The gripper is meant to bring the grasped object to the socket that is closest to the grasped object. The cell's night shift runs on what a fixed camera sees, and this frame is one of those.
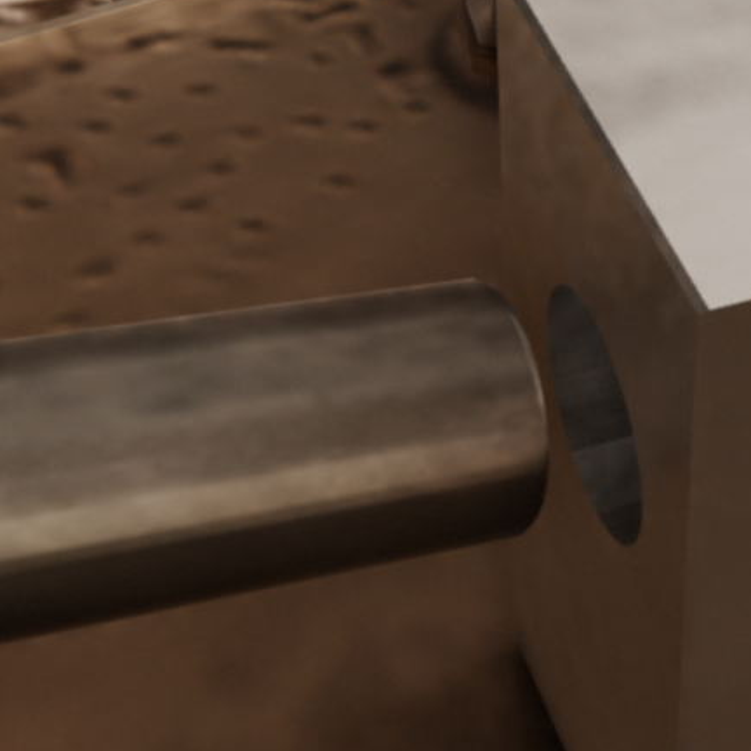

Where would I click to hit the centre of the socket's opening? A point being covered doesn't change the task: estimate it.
[592, 415]

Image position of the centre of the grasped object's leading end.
[499, 406]

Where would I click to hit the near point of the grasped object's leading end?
[546, 395]

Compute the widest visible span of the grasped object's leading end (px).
262

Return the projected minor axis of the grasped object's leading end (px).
89

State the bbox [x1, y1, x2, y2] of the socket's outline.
[546, 283, 642, 545]

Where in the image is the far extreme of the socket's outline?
[562, 422]

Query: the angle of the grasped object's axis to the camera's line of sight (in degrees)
71

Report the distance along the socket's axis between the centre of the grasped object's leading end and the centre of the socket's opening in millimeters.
6.6 mm

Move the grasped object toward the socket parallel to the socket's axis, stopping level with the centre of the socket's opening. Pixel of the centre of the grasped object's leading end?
[582, 385]

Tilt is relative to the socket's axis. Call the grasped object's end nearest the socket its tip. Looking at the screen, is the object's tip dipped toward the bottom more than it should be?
Yes

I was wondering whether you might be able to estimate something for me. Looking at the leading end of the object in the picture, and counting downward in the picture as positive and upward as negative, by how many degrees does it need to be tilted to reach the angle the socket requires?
-5°

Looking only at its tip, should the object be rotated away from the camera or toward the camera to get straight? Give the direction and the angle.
Toward the camera, 8°

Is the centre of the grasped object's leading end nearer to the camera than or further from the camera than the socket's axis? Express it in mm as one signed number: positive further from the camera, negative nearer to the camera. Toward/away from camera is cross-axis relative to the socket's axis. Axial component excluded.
0.7

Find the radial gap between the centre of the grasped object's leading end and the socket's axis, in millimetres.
2.6
